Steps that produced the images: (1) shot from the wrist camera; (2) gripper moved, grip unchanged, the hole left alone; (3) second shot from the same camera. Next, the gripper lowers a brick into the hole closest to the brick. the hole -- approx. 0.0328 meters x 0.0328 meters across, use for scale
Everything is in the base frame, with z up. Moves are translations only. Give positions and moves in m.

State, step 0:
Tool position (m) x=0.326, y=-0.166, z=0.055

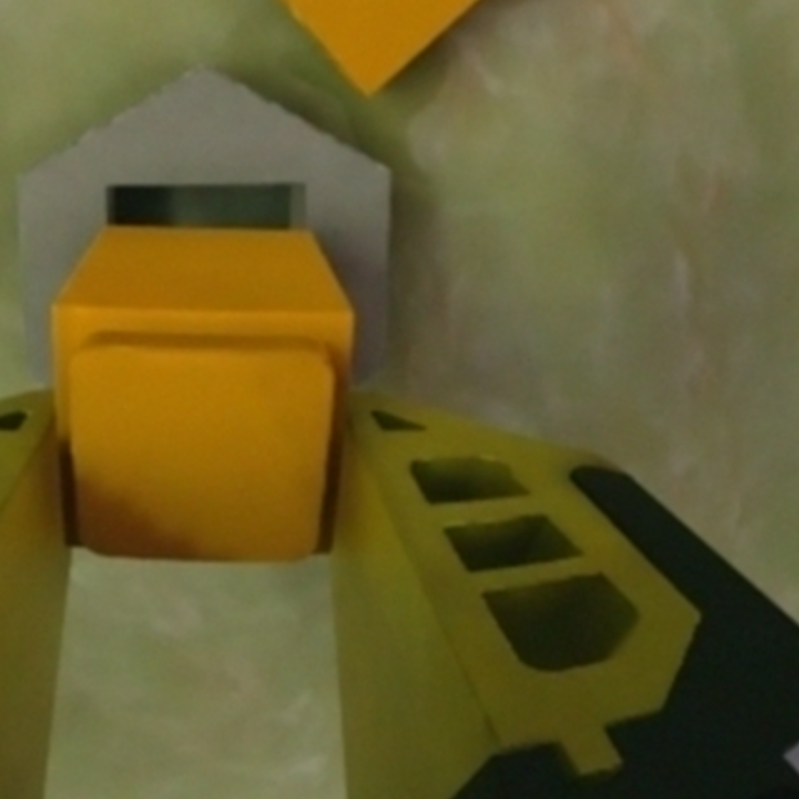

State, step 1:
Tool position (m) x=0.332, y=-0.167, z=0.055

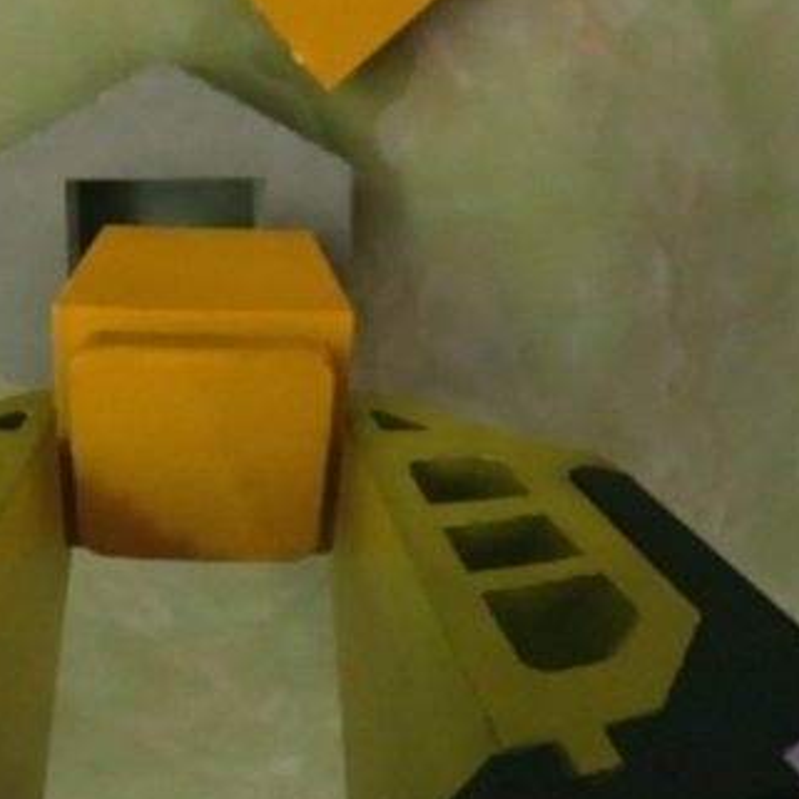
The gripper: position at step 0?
x=0.326, y=-0.166, z=0.055
